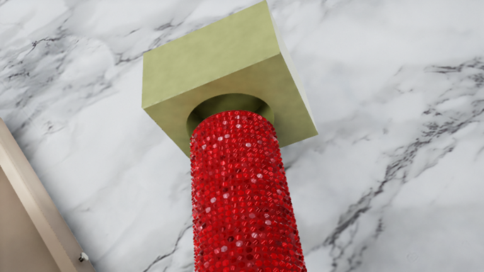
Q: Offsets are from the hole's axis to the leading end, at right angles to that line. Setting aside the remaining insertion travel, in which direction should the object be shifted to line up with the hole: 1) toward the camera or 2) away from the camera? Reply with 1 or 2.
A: 1
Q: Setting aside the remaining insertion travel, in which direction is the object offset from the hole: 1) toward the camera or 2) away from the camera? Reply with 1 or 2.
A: 2
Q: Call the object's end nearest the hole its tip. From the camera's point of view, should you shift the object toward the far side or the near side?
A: The near side
